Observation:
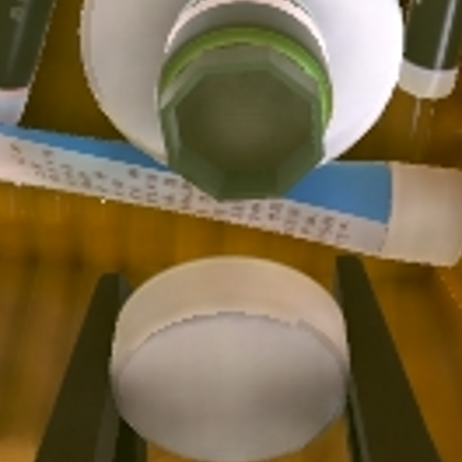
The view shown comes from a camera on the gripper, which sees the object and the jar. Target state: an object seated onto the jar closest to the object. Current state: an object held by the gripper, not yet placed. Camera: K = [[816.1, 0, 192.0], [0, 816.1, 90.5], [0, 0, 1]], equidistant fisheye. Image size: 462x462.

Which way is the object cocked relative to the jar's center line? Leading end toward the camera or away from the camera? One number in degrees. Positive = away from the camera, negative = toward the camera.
2
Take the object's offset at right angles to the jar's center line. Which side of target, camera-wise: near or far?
Far.
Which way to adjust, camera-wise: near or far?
Near.
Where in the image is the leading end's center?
(231, 344)
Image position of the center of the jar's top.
(243, 136)
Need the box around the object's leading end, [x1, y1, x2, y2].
[115, 251, 346, 420]
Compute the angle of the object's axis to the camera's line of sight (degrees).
43°
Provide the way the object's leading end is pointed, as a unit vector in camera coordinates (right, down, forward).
[0.04, -0.43, 0.90]
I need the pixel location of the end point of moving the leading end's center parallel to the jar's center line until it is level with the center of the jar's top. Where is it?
(239, 222)
